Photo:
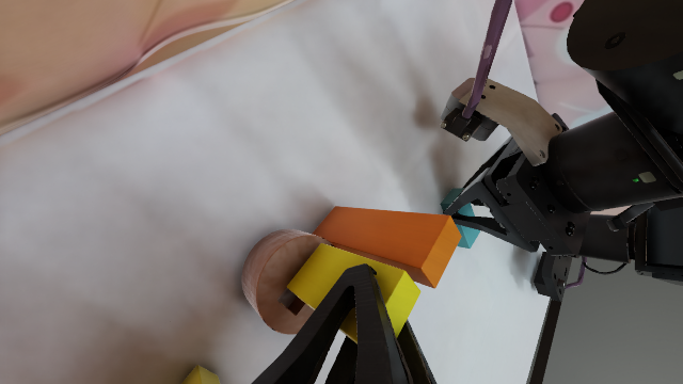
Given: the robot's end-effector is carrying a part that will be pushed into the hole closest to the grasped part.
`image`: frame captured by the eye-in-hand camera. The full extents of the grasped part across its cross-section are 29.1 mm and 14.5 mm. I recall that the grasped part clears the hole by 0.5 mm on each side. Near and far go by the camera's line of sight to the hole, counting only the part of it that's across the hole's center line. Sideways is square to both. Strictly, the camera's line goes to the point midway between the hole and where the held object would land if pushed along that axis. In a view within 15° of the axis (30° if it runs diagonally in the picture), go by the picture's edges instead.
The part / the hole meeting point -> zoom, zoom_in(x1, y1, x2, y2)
zoom_in(250, 170, 430, 350)
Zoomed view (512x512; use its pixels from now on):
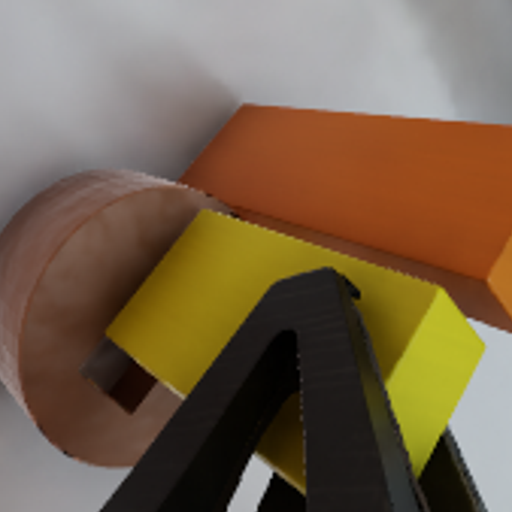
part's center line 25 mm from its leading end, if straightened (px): (252, 329)
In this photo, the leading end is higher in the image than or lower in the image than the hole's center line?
higher
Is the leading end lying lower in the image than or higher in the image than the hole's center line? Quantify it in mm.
7.3 mm higher
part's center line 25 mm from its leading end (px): (253, 329)
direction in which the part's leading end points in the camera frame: [-0.59, -0.01, 0.81]
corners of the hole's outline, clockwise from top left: (185, 237), (230, 285), (130, 416), (76, 370)
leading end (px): (178, 289)
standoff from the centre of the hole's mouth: 0.9 mm
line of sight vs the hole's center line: 34 degrees
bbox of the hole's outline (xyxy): [76, 237, 230, 416]
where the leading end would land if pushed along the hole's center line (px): (175, 287)
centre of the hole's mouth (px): (158, 324)
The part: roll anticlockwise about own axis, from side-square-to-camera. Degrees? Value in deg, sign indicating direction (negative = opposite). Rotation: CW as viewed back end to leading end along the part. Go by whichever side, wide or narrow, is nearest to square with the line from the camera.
-13
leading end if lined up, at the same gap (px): (161, 326)
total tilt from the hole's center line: 1 degree
